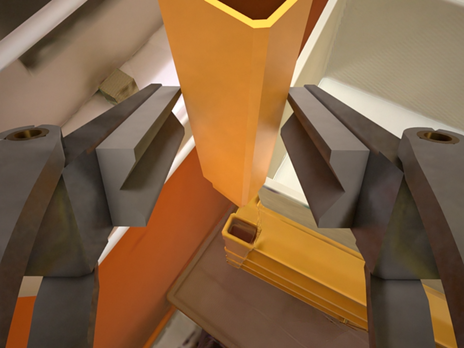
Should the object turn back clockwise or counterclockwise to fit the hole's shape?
counterclockwise
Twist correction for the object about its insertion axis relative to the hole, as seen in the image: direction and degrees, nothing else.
counterclockwise 12°
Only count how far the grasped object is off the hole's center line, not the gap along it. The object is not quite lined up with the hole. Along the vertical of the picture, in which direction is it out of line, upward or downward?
Upward
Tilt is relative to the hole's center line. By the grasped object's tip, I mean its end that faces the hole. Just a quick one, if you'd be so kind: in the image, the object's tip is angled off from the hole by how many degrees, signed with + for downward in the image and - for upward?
+3°
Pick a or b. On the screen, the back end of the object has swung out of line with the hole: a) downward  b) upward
b
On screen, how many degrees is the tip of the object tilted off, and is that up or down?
3°, down
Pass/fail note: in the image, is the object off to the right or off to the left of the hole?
Off to the left
